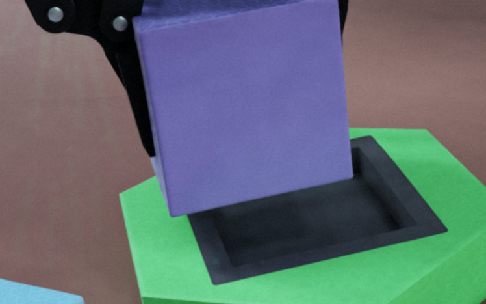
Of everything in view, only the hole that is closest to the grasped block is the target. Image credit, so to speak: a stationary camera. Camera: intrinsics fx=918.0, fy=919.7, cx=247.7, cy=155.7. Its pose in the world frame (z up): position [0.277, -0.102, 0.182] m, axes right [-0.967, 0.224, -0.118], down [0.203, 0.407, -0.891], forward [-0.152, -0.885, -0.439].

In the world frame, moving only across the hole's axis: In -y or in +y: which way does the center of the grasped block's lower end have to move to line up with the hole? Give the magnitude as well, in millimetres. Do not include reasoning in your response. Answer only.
+y, 3.2 mm

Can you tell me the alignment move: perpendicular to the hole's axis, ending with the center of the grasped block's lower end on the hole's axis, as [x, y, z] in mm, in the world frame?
[-17.7, 3.2, 0.0]

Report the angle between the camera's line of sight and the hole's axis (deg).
61 degrees

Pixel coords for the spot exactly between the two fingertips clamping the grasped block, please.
(241, 134)

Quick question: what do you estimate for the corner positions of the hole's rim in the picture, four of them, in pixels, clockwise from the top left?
(196, 180), (358, 146), (422, 224), (231, 267)

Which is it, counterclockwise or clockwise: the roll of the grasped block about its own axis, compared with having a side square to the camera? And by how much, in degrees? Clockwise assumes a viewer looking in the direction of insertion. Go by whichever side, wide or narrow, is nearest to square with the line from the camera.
Counterclockwise, 9 degrees

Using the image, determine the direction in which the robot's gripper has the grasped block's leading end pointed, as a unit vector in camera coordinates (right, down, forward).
[0.13, 0.92, 0.38]

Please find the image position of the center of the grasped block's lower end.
(245, 164)

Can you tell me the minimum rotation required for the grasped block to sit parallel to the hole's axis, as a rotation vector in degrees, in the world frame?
[-4, 0, 0]

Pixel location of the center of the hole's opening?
(301, 200)

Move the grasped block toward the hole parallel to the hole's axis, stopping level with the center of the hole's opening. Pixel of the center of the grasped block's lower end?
(251, 207)

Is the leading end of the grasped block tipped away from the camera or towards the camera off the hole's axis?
Towards

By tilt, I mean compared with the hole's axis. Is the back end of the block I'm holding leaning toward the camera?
No.

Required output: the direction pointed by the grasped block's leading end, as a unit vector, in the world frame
[0.00, 0.07, -1.00]

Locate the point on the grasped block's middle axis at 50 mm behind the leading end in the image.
(224, 23)

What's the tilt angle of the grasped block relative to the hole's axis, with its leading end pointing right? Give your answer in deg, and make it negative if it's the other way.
1
